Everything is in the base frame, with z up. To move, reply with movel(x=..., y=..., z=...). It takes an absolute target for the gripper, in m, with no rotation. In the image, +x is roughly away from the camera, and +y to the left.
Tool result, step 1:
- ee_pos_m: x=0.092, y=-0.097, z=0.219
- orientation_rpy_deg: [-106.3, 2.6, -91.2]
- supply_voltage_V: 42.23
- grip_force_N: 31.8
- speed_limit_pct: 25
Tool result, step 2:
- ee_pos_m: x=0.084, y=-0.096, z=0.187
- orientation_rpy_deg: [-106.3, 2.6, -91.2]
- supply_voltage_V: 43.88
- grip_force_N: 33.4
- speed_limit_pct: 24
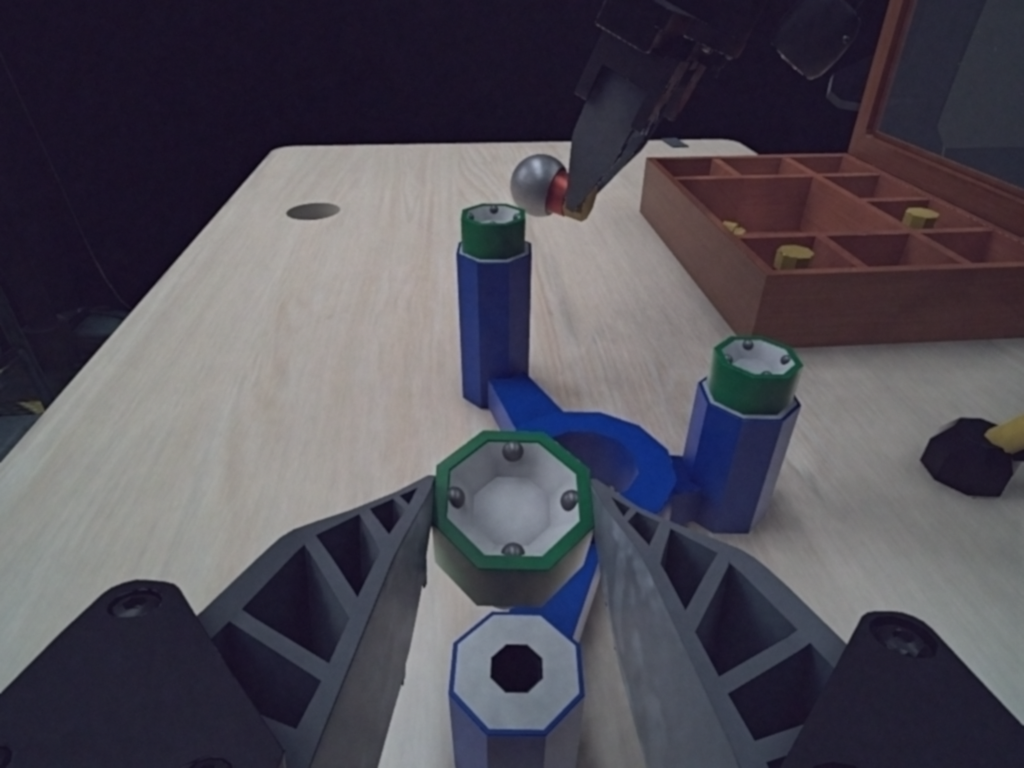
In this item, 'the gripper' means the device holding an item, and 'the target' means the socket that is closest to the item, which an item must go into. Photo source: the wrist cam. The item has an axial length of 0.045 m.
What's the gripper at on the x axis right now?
0.084
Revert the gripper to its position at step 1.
movel(x=0.092, y=-0.097, z=0.219)
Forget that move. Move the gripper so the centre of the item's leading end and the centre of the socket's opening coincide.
movel(x=0.084, y=-0.099, z=0.154)
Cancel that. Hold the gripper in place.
movel(x=0.084, y=-0.096, z=0.187)
